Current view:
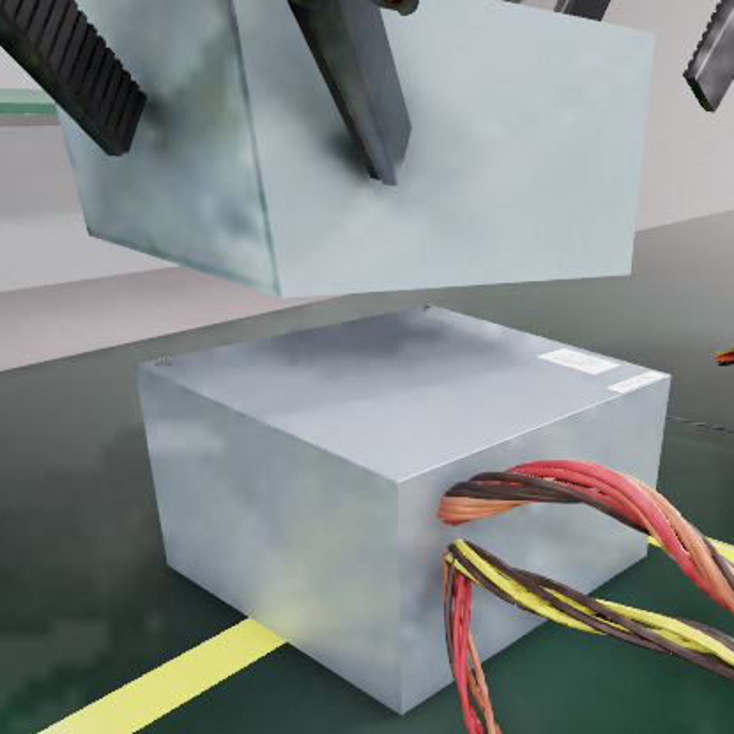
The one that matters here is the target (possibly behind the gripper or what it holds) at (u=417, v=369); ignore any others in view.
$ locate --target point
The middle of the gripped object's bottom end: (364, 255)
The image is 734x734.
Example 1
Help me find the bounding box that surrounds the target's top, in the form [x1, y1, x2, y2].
[132, 303, 672, 482]

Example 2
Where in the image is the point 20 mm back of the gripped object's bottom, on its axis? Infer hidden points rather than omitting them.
(363, 201)

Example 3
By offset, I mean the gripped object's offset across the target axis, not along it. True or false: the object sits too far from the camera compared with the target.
True

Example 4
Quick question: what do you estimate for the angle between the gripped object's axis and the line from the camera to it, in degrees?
83

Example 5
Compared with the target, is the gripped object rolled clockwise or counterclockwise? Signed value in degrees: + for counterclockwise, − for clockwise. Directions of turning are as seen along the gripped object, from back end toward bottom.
-6

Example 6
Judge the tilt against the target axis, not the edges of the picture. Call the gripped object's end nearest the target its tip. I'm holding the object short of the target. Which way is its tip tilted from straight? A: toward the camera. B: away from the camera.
A

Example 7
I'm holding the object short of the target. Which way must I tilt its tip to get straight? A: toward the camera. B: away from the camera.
B

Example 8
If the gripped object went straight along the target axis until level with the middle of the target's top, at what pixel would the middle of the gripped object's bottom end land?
(367, 343)

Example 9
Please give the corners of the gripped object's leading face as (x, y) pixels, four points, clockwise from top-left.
(85, 234), (410, 229), (630, 274), (283, 299)

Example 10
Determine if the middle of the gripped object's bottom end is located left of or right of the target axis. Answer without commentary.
Left

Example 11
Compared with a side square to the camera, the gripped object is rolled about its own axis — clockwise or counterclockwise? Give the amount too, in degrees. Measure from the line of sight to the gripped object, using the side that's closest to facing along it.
34° counterclockwise

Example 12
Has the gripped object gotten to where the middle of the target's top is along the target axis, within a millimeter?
No

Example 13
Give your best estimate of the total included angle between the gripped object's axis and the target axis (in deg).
4
